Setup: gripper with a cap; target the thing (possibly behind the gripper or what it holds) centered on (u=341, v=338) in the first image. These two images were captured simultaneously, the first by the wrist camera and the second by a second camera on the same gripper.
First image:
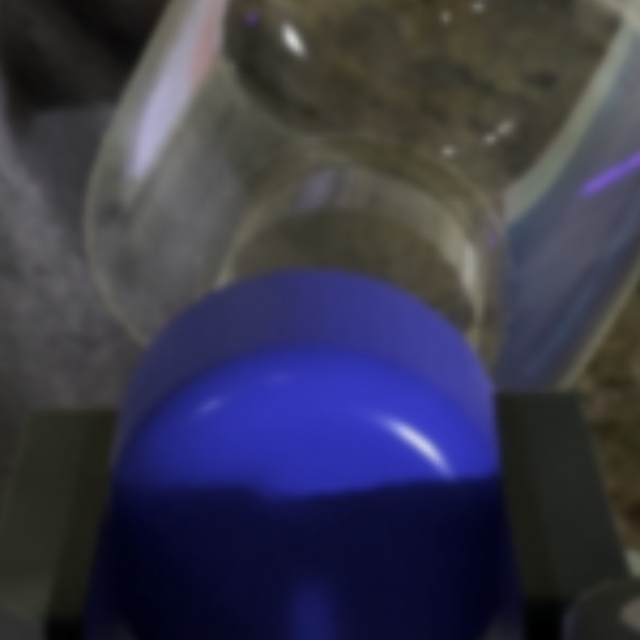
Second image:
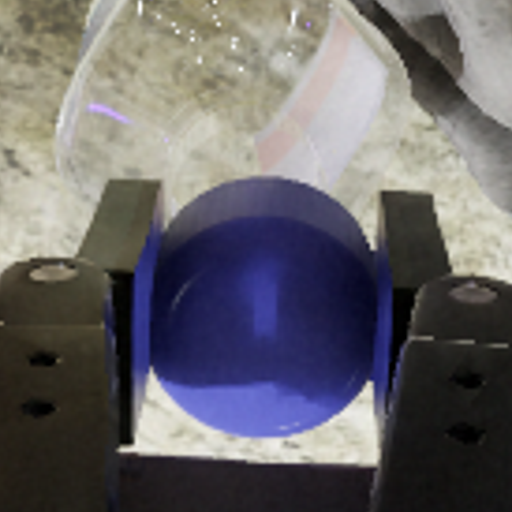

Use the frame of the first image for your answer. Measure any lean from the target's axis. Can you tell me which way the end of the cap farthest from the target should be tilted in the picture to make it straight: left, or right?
Left
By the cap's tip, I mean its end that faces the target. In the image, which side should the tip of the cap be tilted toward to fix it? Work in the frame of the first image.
Right
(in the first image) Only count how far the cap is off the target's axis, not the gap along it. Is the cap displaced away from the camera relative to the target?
No
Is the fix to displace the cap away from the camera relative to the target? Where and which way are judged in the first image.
Yes
